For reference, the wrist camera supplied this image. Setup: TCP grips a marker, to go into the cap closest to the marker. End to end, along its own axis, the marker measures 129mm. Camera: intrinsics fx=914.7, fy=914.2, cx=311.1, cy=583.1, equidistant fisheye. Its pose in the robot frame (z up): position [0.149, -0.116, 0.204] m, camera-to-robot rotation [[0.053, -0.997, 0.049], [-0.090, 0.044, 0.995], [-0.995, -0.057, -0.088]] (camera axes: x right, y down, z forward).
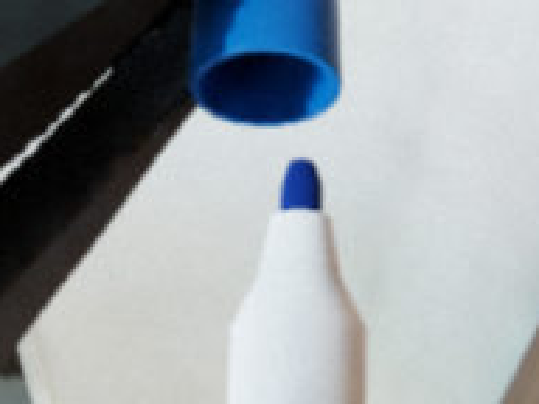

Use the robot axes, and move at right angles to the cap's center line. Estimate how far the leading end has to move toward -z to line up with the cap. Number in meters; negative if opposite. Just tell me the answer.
-0.0036
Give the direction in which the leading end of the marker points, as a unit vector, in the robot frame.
[0.99, -0.13, 0.05]
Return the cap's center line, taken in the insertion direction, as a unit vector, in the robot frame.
[1.00, 0.00, 0.06]
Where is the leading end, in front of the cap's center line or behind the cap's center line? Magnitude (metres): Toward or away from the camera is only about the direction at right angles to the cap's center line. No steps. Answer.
Behind, 0.0003 m
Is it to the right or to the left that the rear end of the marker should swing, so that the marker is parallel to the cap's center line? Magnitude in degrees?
Right, 1°
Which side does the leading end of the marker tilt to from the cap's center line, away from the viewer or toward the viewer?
Toward
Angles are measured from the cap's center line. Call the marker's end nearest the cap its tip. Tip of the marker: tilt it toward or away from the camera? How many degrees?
Away, 7°
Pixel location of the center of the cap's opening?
(265, 89)
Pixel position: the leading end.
(302, 157)
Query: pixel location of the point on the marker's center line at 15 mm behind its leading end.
(298, 303)
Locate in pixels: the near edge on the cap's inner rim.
(264, 51)
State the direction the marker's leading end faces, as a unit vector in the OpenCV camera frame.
[0.02, -1.00, -0.08]
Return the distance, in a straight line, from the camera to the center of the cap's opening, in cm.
9.6 cm
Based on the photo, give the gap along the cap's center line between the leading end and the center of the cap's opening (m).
0.0081 m
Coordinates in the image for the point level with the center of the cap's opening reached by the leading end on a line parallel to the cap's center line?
(301, 90)
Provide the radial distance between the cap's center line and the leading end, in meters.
0.0036 m
